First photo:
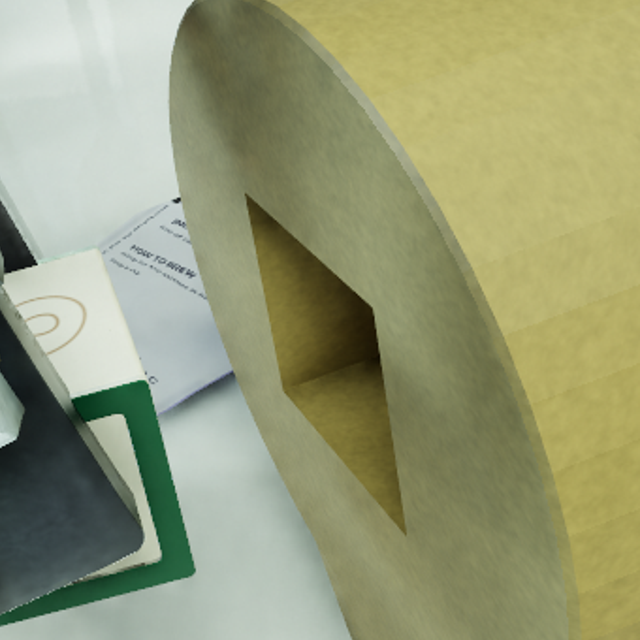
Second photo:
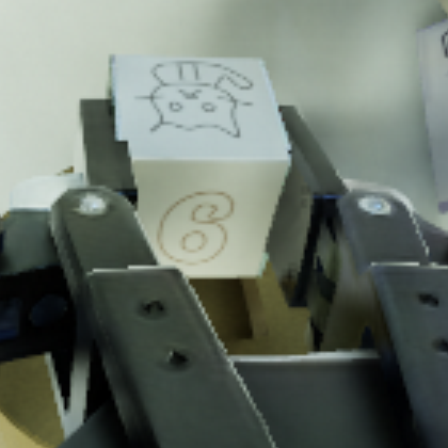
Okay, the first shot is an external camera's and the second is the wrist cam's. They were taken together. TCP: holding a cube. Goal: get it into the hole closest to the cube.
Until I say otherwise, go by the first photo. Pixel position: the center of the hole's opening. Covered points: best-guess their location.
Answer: [321, 355]

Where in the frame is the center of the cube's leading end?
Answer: [145, 401]

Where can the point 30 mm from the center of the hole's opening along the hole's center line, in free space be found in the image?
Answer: [102, 436]

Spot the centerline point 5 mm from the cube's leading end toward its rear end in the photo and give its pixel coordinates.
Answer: [106, 412]

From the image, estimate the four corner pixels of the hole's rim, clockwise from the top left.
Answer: [244, 191], [373, 308], [407, 537], [282, 390]

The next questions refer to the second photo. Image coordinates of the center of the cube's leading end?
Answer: [176, 221]

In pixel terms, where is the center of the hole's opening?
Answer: [180, 284]

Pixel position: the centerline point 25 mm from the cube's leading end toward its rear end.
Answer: [193, 123]

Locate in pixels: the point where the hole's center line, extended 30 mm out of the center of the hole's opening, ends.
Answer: [178, 186]

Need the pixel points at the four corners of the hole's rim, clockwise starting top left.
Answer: [99, 237], [242, 221], [269, 336], [108, 354]

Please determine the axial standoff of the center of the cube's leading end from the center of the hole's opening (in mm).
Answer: 23.8 mm

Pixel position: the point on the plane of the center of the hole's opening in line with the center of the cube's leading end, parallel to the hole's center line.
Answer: [177, 297]

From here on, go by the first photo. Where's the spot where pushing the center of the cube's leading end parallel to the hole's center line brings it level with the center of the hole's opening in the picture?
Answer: [321, 336]

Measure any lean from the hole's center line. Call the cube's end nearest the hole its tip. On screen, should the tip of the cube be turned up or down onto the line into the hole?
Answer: up

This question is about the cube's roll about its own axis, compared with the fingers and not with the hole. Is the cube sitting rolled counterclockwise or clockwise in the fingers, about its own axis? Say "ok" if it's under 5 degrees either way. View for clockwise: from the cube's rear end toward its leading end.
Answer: ok

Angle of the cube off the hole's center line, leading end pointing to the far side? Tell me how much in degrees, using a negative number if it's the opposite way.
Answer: -6.5

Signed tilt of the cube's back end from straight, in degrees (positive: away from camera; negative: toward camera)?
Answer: +6.5°

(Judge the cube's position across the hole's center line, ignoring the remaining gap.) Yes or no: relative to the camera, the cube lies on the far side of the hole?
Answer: No

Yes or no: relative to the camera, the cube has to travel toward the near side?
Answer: No

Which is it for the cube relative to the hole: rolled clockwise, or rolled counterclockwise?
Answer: clockwise
